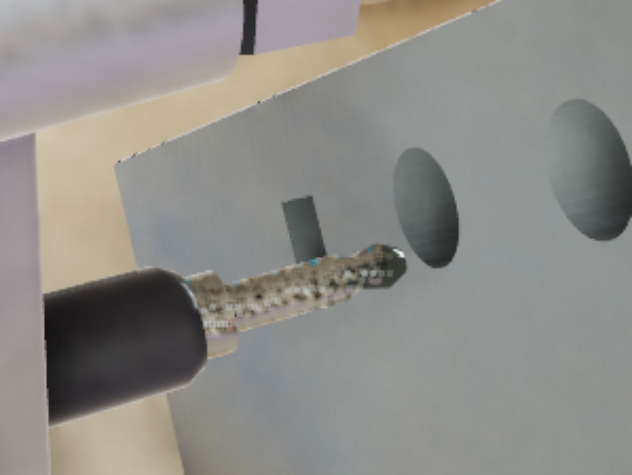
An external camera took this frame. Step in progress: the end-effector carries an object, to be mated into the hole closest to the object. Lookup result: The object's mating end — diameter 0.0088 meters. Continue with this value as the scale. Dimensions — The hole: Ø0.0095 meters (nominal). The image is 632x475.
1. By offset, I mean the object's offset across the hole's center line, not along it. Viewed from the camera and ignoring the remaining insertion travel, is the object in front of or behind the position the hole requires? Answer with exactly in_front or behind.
in_front
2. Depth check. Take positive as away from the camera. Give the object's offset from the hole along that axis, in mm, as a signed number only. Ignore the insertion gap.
-5.4
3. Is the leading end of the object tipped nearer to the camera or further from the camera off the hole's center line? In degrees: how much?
3 deg nearer
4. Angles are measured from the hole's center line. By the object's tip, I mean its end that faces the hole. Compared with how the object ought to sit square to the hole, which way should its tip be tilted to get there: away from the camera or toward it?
Away from the camera
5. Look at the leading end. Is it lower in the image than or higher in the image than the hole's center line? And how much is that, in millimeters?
3.4 mm lower
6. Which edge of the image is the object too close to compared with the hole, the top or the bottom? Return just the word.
bottom
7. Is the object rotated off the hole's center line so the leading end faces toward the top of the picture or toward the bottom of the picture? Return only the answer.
up
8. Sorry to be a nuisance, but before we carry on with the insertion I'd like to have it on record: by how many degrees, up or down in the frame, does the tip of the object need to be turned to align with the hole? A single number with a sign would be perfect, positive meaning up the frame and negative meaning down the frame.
-3°
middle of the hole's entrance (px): (425, 207)
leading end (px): (402, 260)
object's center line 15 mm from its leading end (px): (213, 313)
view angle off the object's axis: 66 deg
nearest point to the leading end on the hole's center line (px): (358, 222)
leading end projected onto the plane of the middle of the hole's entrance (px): (471, 244)
